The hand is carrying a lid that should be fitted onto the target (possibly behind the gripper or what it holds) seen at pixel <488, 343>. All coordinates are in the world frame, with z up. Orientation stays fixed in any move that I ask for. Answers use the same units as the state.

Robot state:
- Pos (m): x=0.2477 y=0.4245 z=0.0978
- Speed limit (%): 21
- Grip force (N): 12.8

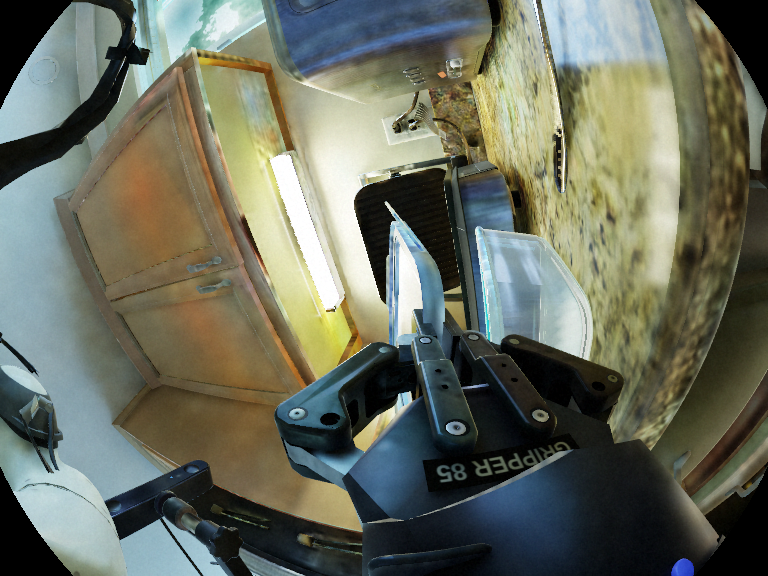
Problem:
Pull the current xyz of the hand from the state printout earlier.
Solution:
x=0.2477 y=0.4245 z=0.0978
